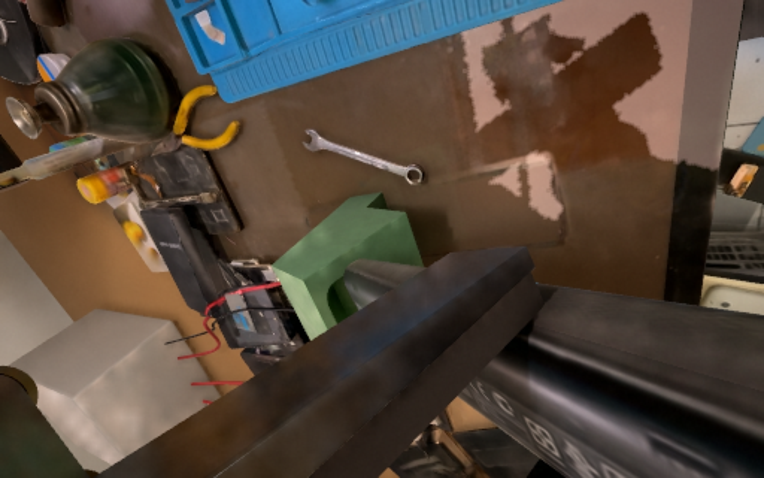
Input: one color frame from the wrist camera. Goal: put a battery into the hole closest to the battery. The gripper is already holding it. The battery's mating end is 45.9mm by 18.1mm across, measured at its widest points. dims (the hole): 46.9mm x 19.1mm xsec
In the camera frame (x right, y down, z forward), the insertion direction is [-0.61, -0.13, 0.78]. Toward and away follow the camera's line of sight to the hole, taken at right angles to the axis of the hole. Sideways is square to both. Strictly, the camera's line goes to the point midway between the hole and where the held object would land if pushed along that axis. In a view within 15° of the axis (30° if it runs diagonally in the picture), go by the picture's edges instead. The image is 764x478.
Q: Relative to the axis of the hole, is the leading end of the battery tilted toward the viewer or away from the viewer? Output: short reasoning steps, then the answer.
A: If it were straight, the battery would be seen about 39° from end-on
It's seen about 19° from end-on
Its rear end leans 39 - 19 = 20° toward the viewer, so its leading end points away from the viewer
Final answer: away
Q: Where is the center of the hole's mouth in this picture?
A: (349, 314)
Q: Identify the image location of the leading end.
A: (369, 298)
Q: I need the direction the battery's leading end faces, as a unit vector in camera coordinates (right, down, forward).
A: [-0.33, 0.01, 0.95]
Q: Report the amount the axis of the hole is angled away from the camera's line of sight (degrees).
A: 38°
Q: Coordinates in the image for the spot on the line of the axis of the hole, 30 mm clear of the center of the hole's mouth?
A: (380, 330)
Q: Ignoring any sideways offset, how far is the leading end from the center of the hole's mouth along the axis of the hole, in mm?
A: 11.4 mm
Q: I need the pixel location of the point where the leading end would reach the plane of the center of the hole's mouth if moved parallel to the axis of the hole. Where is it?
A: (358, 293)
